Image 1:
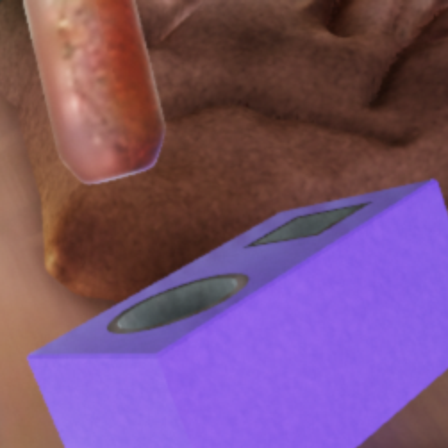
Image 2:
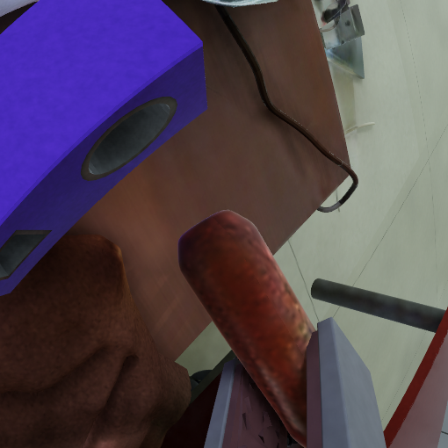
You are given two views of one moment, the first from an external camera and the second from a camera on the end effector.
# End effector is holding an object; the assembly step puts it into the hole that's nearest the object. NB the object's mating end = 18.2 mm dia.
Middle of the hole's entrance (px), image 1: [175, 302]
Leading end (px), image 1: [119, 177]
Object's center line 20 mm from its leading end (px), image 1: [92, 58]
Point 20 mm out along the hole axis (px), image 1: [134, 193]
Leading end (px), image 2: [202, 222]
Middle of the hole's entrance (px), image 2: [130, 139]
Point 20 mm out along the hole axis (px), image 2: [189, 210]
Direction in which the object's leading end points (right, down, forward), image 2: [-0.50, -0.85, -0.16]
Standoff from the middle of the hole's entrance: 23.4 mm
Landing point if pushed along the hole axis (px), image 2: [133, 140]
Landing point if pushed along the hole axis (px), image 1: [168, 304]
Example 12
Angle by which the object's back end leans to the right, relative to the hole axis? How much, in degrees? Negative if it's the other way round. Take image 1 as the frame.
7.8
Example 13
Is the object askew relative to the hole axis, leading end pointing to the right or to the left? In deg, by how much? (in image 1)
Left, 7.8°
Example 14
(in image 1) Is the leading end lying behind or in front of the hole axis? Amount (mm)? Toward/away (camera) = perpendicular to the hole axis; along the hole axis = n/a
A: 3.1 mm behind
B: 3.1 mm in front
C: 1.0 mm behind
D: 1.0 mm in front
C
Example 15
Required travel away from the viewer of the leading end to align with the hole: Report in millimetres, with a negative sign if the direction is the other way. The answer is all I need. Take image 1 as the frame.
-1.0
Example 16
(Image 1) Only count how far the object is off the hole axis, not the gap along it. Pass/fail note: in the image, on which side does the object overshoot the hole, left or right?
Left
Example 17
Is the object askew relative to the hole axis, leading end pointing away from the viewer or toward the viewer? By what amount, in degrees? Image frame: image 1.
Toward, 5.4°
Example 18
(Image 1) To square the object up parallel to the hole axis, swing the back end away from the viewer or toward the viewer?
Toward
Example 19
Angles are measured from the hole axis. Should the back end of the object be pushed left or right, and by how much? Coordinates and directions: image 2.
Right, 9.5°
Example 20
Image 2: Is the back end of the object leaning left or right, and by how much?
Left, 9.5°
